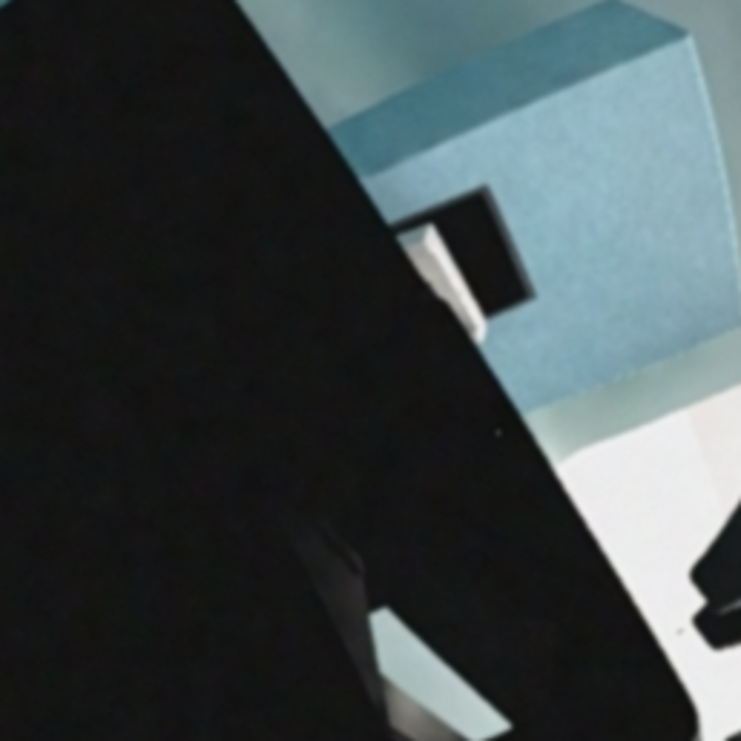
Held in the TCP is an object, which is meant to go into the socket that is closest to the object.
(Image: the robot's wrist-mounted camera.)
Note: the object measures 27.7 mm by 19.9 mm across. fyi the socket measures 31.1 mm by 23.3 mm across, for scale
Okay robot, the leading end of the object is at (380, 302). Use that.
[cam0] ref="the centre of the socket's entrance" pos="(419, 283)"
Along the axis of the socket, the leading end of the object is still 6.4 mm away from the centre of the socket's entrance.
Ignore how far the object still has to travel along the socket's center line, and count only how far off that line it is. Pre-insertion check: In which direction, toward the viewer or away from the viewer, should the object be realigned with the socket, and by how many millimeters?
Away from the viewer, 1.3 mm
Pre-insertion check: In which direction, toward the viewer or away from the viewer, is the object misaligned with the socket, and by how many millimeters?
Toward the viewer, 1.3 mm
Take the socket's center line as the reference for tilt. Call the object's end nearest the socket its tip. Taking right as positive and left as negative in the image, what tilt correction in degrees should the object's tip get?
-14.4°
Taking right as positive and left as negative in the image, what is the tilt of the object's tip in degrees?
14.4°
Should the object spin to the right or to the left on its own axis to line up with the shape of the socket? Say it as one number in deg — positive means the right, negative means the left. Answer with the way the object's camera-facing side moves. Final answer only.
3.7
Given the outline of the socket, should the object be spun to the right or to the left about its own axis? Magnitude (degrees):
right, 3.7 deg
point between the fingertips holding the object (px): (238, 386)
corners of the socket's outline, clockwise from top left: (302, 267), (479, 188), (530, 300), (368, 363)
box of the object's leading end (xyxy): [278, 219, 488, 370]
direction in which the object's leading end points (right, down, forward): [0.33, -0.57, 0.75]
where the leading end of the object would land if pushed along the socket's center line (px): (380, 280)
